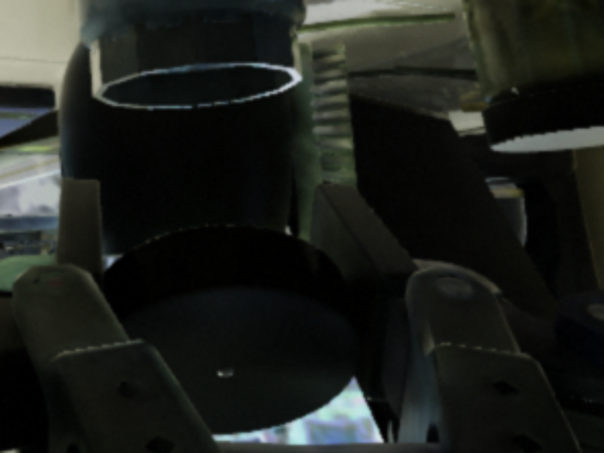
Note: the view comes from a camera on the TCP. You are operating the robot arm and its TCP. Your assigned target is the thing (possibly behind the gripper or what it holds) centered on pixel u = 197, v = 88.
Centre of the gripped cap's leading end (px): [216, 305]
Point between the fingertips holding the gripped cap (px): [202, 228]
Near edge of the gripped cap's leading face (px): [205, 224]
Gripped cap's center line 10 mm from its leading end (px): [223, 358]
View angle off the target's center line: 79°
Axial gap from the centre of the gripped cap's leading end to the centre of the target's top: 38.5 mm
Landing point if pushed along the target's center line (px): [196, 89]
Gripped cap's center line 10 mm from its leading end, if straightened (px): [222, 366]
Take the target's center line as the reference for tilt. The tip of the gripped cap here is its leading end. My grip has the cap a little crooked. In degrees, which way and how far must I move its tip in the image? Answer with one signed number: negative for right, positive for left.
-2°
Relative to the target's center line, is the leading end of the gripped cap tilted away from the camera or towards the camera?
Away
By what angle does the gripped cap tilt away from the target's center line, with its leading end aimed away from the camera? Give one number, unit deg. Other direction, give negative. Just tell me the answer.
37
